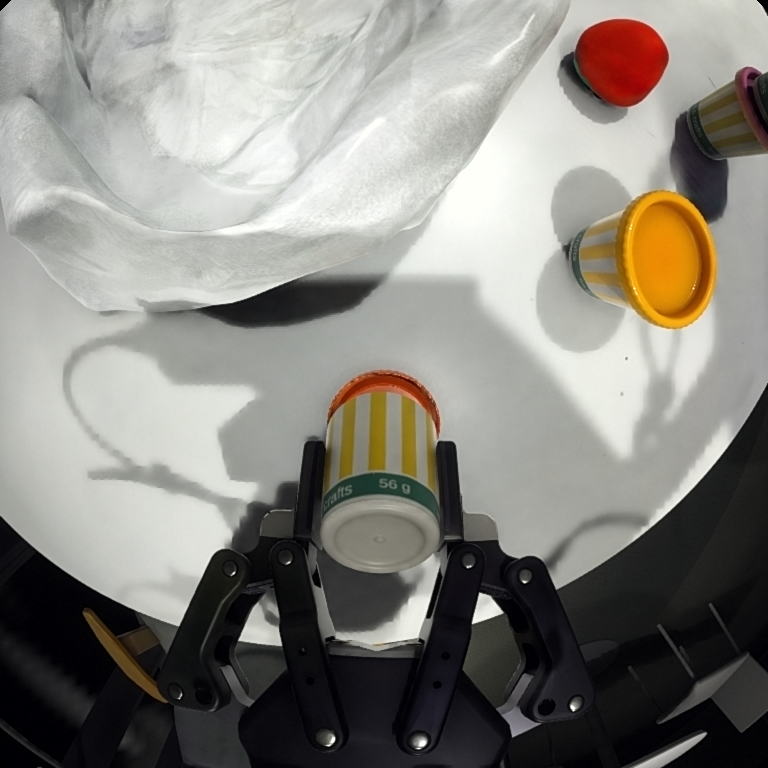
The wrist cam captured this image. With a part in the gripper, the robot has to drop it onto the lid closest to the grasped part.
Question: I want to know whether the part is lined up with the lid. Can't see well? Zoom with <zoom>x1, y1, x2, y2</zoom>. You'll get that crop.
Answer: <zoom>230, 310, 510, 590</zoom>
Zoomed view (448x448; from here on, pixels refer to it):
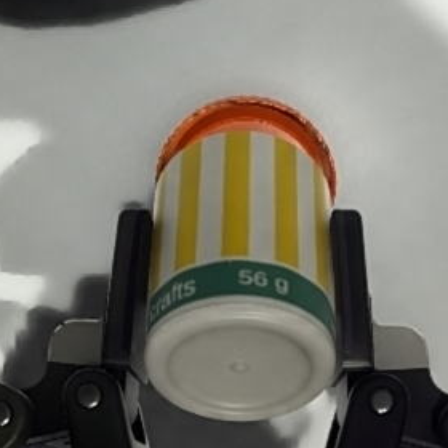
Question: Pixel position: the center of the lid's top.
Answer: (245, 189)
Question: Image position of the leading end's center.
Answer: (242, 206)
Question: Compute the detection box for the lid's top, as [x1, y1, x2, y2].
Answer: [170, 117, 320, 255]
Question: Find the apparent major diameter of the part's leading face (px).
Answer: 175 px
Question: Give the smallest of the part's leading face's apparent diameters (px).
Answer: 139 px
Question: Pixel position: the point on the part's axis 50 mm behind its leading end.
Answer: (239, 358)
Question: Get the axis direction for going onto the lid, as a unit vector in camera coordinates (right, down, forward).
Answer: [0.01, -0.27, 0.96]
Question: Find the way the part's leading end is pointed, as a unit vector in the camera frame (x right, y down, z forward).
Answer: [0.01, -0.48, 0.87]
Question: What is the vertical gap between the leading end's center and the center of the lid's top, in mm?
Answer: 11 mm
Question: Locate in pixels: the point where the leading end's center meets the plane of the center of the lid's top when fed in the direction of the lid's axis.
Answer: (242, 190)
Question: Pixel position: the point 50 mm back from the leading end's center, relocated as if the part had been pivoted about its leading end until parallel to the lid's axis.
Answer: (239, 315)
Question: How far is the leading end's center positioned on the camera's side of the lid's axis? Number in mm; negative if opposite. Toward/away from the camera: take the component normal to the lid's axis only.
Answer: 0
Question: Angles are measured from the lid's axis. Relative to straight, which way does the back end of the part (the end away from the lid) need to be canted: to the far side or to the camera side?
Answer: Camera side
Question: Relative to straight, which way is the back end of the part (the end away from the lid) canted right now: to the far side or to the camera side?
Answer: Far side
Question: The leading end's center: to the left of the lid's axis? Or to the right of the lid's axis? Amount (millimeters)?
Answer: Left, 1 mm
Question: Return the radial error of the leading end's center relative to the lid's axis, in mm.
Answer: 1 mm
